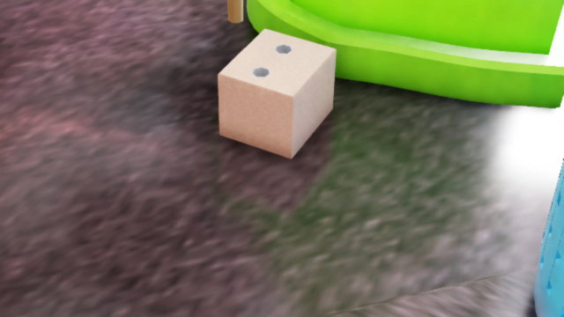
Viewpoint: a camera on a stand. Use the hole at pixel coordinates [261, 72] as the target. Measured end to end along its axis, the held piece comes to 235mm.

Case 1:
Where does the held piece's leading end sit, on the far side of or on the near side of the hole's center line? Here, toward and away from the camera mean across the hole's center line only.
Near side
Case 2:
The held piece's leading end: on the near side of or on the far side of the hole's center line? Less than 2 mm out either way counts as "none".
Near side
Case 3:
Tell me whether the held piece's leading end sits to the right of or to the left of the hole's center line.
Left
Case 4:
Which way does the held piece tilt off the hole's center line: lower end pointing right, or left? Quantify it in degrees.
0°
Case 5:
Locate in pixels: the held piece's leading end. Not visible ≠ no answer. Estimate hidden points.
(235, 19)
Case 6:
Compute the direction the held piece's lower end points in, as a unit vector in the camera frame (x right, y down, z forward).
[-0.02, 0.79, 0.61]
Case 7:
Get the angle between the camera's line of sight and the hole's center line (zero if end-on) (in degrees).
56°
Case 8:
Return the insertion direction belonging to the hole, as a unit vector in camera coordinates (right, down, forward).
[-0.02, 0.78, 0.63]
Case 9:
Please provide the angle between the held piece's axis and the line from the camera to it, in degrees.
61°
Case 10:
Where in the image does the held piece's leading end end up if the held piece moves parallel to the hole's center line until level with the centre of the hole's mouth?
(236, 78)
